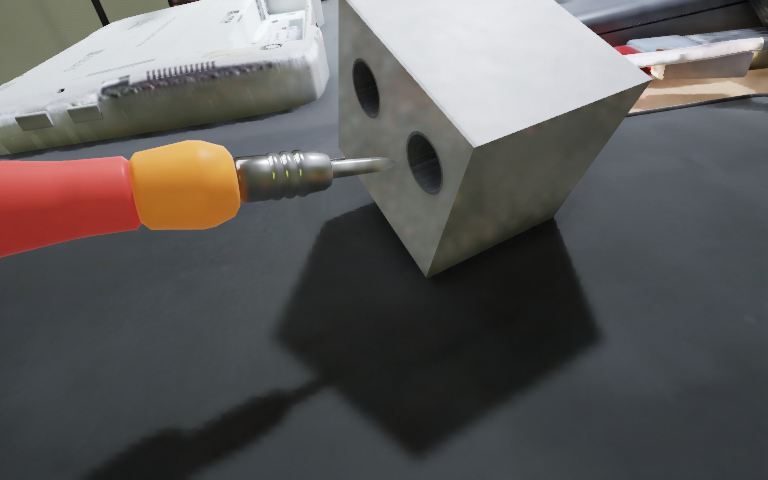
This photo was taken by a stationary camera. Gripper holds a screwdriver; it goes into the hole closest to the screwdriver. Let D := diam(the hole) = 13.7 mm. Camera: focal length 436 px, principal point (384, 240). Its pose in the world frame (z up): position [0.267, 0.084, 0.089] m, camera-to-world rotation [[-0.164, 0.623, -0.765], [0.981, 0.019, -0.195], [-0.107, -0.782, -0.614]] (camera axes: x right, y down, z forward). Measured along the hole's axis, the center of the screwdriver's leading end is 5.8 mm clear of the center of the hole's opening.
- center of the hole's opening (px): (423, 163)
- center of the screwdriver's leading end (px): (394, 162)
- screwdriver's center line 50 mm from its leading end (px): (149, 190)
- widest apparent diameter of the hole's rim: 61 px
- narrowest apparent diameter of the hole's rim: 28 px
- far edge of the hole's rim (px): (411, 168)
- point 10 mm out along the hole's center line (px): (385, 178)
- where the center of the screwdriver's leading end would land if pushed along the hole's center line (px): (416, 154)
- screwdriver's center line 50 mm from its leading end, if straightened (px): (168, 246)
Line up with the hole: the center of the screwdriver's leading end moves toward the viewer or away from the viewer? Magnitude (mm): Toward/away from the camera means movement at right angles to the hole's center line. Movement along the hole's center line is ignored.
toward, 2.1 mm
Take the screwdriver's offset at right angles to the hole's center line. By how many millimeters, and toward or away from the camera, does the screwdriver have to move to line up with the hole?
2.1 mm toward the camera.
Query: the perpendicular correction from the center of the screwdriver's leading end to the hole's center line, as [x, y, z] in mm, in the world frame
[2.5, 2.0, -1.1]
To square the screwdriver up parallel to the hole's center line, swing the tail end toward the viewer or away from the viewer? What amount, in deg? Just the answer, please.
away, 3 degrees
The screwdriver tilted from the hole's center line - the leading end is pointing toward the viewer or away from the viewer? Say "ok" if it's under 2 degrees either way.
away
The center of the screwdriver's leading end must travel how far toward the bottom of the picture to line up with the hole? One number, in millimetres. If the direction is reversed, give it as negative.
2.6
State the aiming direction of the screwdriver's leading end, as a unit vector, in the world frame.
[-0.56, 0.81, -0.20]
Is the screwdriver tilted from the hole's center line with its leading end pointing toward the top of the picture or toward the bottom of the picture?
down
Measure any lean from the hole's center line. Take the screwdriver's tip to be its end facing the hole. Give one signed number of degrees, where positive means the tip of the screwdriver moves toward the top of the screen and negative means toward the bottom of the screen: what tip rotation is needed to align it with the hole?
12
